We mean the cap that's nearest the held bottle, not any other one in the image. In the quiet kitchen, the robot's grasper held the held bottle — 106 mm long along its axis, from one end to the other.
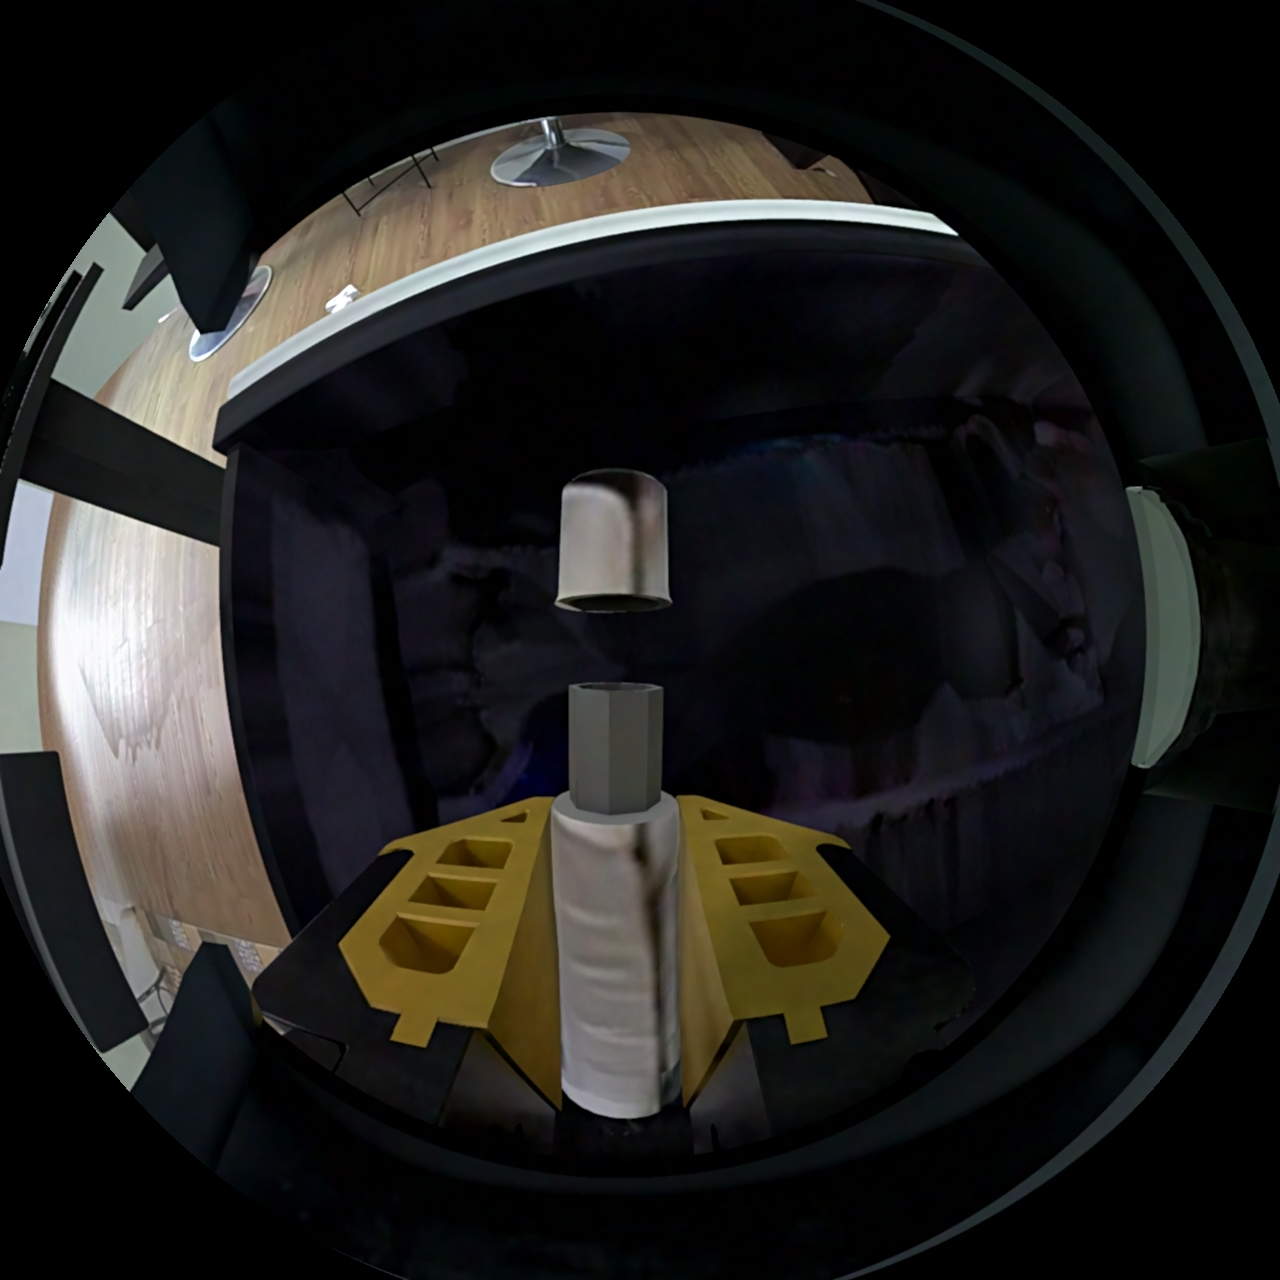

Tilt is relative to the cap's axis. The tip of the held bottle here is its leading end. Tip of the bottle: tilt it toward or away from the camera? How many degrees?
Away, 4°

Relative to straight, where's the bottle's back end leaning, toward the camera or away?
It's leaning away from the camera.

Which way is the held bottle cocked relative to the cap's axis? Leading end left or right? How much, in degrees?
0 deg

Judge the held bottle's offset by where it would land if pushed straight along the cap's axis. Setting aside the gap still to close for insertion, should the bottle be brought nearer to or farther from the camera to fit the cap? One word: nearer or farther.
farther

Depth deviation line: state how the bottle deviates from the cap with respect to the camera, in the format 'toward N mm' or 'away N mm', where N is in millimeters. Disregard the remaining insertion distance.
toward 7.1 mm
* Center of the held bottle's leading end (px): (615, 686)
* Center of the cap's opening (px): (613, 604)
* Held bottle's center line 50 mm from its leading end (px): (617, 922)
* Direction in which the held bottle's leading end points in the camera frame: [0.01, -1.00, 0.01]
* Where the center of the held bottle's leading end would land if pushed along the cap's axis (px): (615, 597)
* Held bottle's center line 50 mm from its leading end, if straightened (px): (618, 932)
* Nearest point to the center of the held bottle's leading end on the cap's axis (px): (613, 685)
